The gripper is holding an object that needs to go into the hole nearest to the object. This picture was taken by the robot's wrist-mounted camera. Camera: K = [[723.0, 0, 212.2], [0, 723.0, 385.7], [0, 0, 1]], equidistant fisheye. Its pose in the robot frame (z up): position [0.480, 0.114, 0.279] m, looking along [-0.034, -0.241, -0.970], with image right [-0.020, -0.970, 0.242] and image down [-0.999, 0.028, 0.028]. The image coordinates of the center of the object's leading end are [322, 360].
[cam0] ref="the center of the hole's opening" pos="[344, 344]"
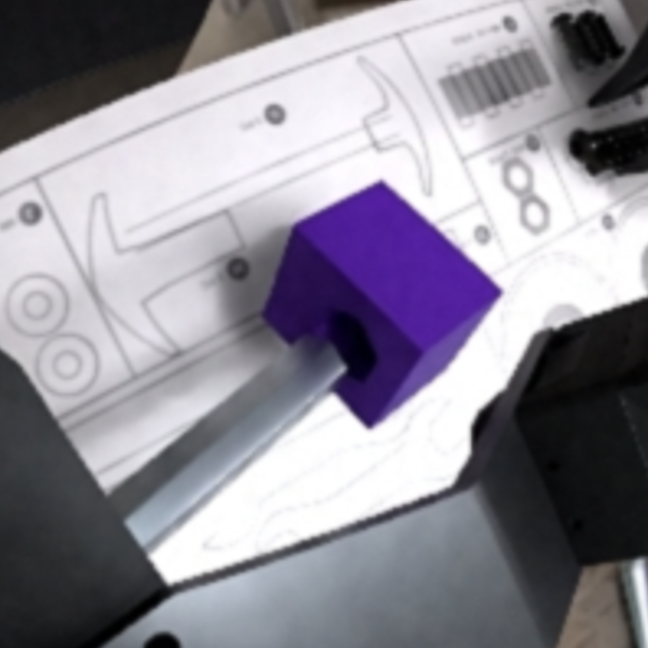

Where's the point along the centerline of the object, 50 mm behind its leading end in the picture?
[200, 464]
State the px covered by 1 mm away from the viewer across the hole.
2.1
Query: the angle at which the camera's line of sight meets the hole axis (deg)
53°
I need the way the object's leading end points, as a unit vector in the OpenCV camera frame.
[0.69, -0.54, 0.49]
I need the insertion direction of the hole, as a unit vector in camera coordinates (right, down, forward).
[0.76, -0.48, 0.44]
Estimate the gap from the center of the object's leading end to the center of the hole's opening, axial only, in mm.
5 mm
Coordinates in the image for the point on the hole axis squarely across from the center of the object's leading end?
[333, 351]
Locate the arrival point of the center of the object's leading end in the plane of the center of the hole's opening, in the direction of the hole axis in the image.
[332, 353]
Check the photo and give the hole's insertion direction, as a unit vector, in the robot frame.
[0.44, -0.86, -0.26]
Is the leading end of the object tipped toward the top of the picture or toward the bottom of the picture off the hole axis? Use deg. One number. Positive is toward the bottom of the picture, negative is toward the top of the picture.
-6
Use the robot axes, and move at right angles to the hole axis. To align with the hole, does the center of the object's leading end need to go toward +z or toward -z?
+z
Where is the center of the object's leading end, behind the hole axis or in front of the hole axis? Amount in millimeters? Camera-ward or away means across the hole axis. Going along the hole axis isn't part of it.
Behind, 7 mm
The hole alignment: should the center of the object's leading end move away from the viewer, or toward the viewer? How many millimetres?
Toward, 7 mm
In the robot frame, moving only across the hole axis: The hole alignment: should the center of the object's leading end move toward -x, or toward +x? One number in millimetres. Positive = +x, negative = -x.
+2
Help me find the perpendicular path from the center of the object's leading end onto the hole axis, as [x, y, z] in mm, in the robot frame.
[2.4, -0.7, 6.5]
